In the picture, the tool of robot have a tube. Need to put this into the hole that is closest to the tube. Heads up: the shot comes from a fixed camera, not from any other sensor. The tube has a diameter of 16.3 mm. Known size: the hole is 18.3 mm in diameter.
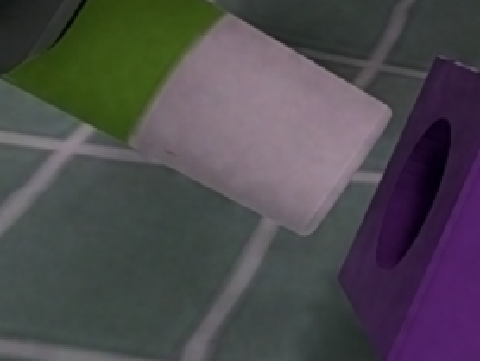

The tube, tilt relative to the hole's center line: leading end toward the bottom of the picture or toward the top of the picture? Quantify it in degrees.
11° down
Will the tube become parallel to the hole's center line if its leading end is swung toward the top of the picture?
Yes
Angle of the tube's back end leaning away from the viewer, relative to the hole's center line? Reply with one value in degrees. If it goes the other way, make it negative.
10
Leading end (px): (352, 173)
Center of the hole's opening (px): (412, 193)
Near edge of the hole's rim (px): (434, 200)
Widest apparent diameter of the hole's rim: 167 px
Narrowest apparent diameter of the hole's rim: 42 px
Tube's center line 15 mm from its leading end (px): (217, 98)
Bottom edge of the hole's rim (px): (380, 271)
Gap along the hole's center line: 6.7 mm
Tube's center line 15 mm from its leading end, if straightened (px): (203, 123)
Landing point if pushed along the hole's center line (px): (412, 194)
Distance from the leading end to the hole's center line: 0.1 mm
